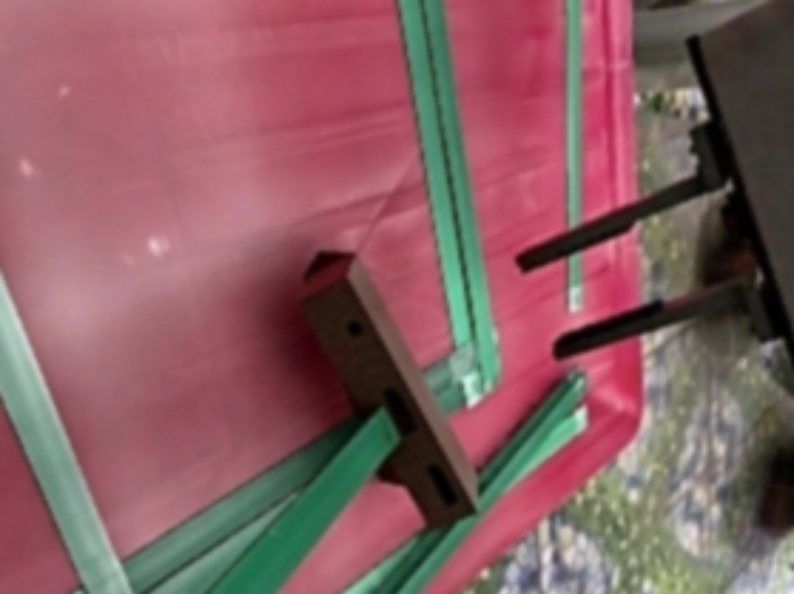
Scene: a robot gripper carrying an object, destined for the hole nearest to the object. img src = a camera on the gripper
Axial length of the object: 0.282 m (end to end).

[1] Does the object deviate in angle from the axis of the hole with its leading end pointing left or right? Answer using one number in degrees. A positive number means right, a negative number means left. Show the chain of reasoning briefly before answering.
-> Leading end at [391, 422]
50 mm back along its center line: [348, 472]
If it were straight, that would be at [382, 481]
The difference has a component of 34.8 px left
At about 2.89 px/mm, that's 34.8 / 2.89 = 12.0 mm
Its rear end leans asin(12.0 / 50) = 14° that way, so its leading end points right
Final answer: 14
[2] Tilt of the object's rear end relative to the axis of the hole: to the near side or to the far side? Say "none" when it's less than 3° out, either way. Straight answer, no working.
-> none
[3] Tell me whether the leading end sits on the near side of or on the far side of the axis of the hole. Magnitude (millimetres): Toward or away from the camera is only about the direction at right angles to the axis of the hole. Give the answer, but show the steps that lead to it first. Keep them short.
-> Leading end at [391, 422], hole at [400, 409]
Gap along the axis ≈ 2.1 mm
Pushed straight in, it lands at [391, 420]
Its miss has a component of 12.1 px to the far side
Scale that way ≈ 2.32 px/mm
Offset = 12.1 / 2.32 = 5.2 mm
Final answer: far side, 5.2 mm
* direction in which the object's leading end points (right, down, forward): [0.26, -0.40, 0.88]
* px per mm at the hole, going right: 2.5
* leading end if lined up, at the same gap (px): [400, 412]
